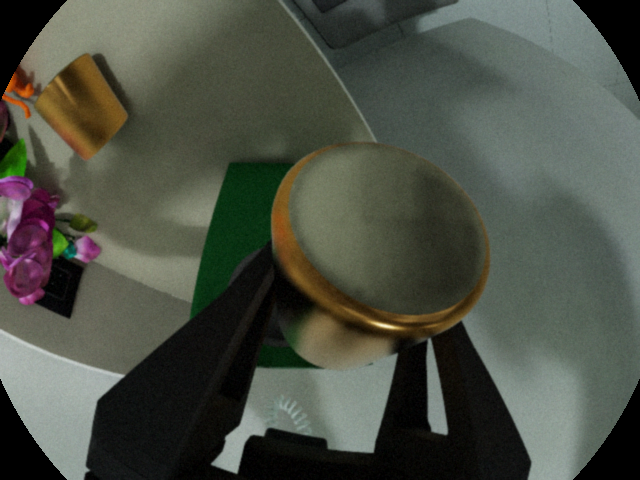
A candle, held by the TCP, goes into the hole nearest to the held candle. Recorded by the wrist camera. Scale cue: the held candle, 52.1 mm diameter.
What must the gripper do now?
Shift the candle 28.7 mm left and 13.1 mm to the far side. Then guide it straight in.
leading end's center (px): (340, 307)
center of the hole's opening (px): (281, 291)
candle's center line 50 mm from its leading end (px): (379, 243)
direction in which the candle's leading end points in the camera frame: [-0.10, 0.54, 0.84]
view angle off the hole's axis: 21°
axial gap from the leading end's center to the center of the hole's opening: 31.1 mm
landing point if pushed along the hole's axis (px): (329, 324)
